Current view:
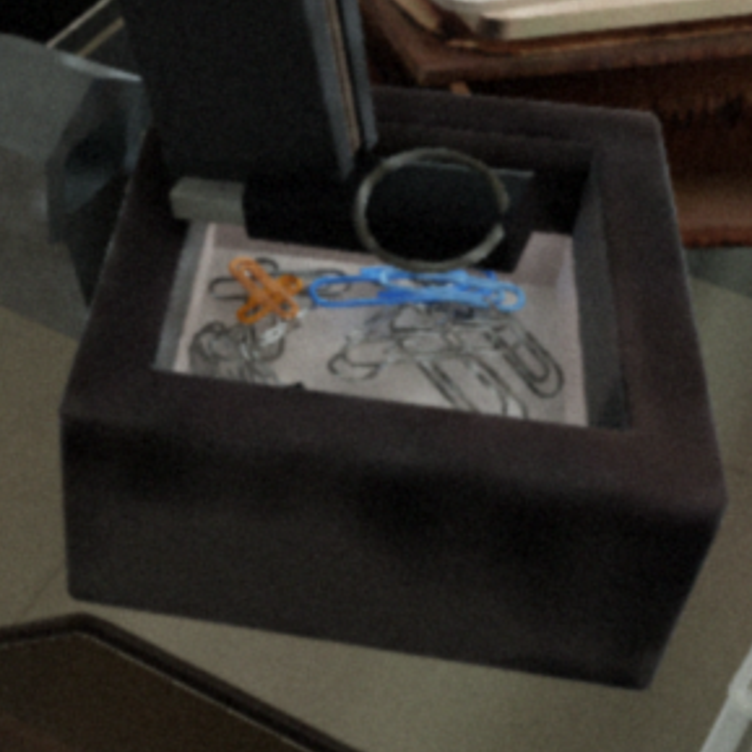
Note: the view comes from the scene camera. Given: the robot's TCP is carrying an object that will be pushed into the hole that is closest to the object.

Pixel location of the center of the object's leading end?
[189, 183]

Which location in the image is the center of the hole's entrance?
[96, 160]

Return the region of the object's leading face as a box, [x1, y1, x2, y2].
[168, 149, 209, 219]

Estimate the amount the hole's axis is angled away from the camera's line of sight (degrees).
63 degrees

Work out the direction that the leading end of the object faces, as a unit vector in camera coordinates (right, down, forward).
[-0.87, -0.13, 0.47]

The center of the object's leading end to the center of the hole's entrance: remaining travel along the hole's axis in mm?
17.4 mm

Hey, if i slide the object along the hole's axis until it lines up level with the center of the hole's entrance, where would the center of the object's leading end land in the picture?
[88, 146]

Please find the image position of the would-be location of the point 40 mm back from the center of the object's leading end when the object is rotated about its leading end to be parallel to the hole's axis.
[455, 282]

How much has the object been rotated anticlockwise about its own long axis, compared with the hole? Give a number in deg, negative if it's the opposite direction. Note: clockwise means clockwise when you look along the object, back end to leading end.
0

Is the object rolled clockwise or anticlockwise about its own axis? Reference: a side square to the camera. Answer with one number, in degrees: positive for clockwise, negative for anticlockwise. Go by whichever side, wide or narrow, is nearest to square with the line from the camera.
-34

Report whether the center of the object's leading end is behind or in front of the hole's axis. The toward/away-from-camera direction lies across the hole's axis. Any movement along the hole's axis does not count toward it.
In front

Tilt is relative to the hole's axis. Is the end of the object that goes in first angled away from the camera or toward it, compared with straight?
away

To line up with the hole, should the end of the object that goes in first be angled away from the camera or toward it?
toward

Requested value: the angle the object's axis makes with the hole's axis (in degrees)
13 degrees

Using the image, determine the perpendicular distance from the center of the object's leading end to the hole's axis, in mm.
4.4 mm
